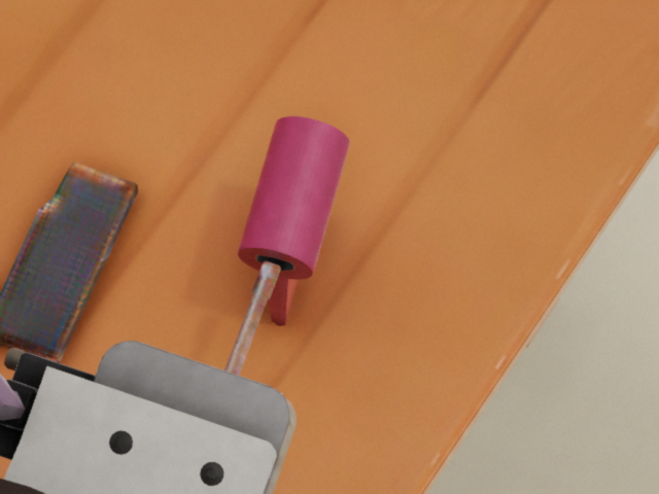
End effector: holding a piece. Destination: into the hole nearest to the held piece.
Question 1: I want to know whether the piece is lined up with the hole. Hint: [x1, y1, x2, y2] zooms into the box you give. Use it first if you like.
[190, 220, 350, 380]
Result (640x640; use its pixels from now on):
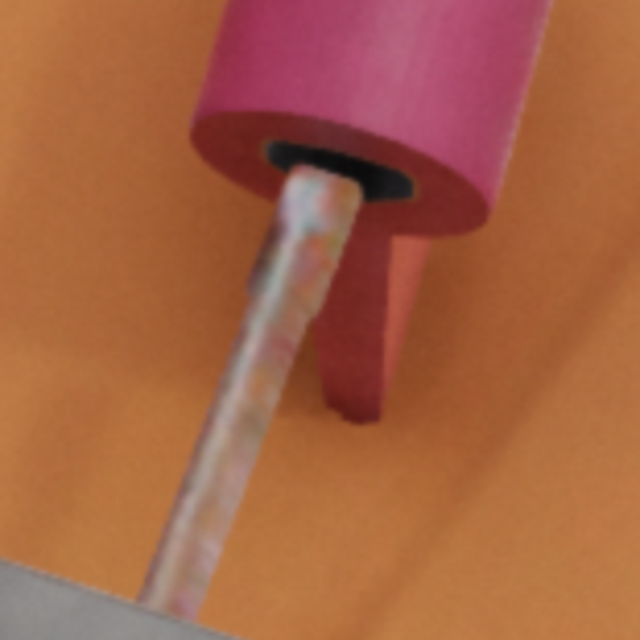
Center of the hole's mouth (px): (339, 174)
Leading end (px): (328, 175)
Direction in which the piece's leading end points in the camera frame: [0.33, -0.89, 0.33]
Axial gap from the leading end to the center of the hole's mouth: 1.4 mm
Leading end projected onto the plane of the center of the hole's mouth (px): (334, 156)
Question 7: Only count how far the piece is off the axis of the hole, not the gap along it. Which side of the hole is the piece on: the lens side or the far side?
the lens side
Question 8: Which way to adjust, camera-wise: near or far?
Far.
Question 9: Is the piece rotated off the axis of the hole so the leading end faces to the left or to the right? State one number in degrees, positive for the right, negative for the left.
4
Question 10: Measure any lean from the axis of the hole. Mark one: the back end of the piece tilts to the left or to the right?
left
